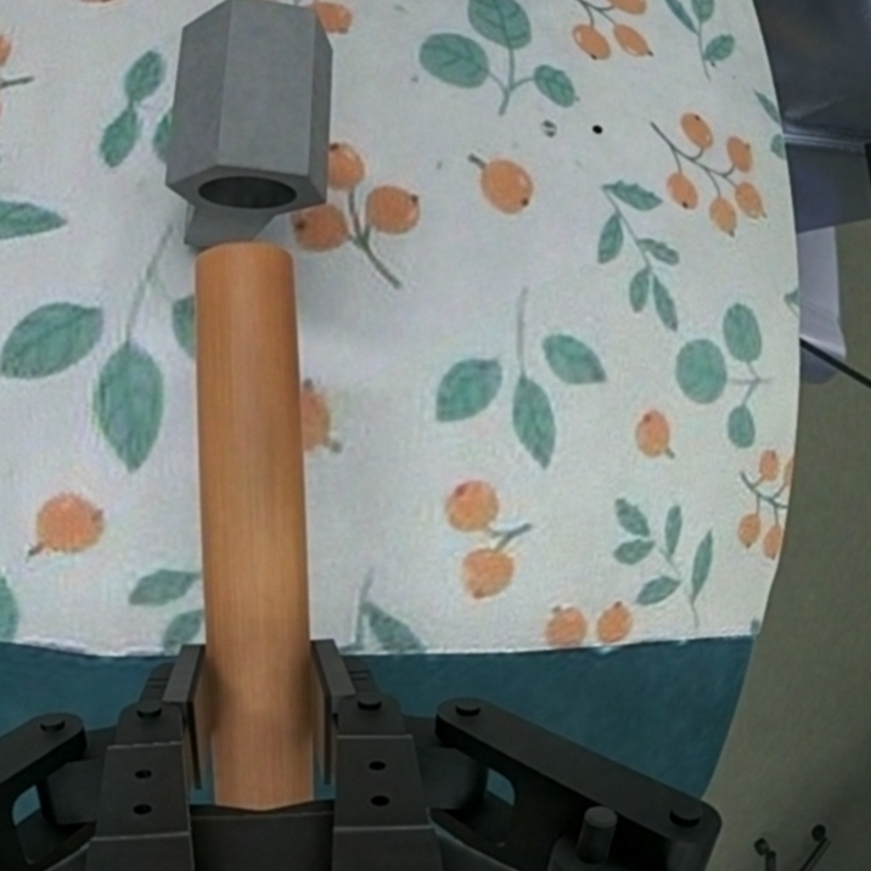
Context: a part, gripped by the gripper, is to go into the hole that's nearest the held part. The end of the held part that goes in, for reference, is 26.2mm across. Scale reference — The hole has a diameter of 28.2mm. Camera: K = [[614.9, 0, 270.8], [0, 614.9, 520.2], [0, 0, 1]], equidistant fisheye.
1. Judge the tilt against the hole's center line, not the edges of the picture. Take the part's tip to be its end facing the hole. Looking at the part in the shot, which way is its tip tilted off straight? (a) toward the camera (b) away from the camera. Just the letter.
b
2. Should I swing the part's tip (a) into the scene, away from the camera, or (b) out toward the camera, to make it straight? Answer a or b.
b
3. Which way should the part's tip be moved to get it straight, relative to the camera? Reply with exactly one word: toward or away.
toward
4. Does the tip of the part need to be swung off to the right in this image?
Yes.
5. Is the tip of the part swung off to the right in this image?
No.
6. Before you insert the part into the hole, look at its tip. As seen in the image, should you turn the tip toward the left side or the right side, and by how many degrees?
The right side, 5 degrees
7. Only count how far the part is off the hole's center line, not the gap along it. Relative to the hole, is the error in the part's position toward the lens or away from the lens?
Toward the lens
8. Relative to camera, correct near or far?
Far
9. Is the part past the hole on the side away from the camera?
No
